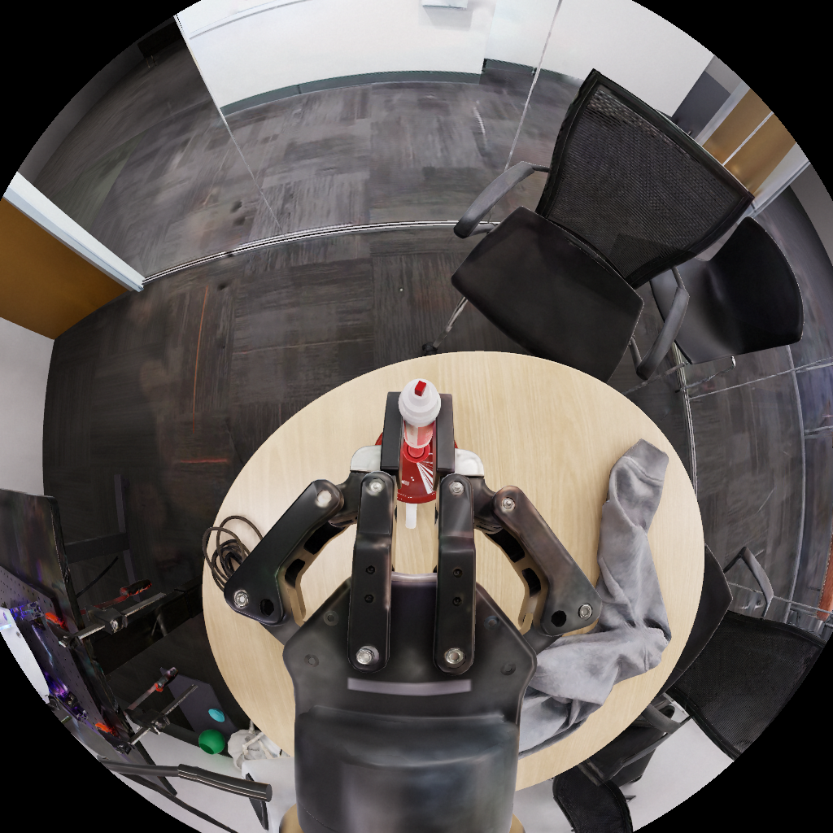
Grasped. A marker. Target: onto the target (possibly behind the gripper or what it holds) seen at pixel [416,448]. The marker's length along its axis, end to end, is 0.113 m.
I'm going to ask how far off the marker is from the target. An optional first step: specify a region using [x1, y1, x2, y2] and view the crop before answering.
[370, 390, 470, 490]
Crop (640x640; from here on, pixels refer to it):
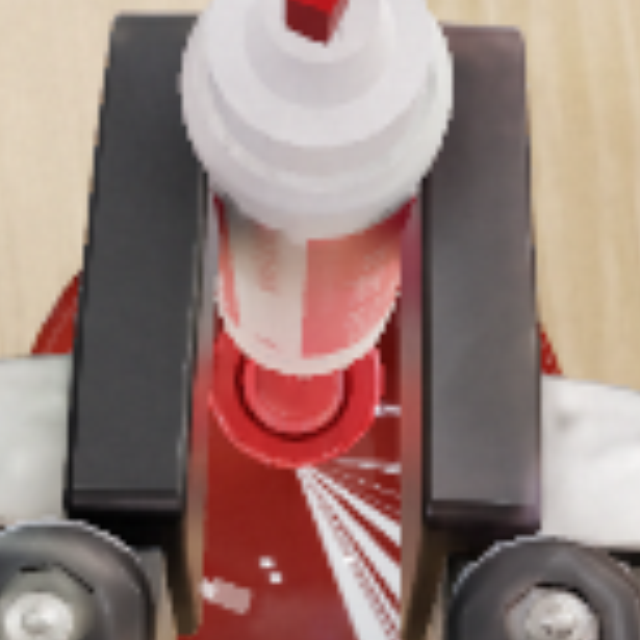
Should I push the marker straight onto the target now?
Not yet. Tilt the marker's top 4° down in the image, pivoting on its lower end. Move the marker 0.1 cm left and 0.9 cm down in the image. Then push it straight on.
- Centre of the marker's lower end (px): [304, 290]
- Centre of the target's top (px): [295, 378]
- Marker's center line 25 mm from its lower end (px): [306, 251]
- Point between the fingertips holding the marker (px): [314, 92]
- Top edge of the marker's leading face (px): [304, 204]
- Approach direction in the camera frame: [-0.01, 0.14, 0.99]
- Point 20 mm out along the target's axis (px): [298, 369]
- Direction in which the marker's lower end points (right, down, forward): [0.00, 0.20, 0.98]
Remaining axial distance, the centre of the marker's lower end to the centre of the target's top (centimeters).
Hard to tell when looking along the axis: roughly 0 to 1 cm. A look from the side would help.
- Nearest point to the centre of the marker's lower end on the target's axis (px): [295, 377]
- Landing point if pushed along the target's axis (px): [304, 291]
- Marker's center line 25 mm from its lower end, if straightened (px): [309, 267]
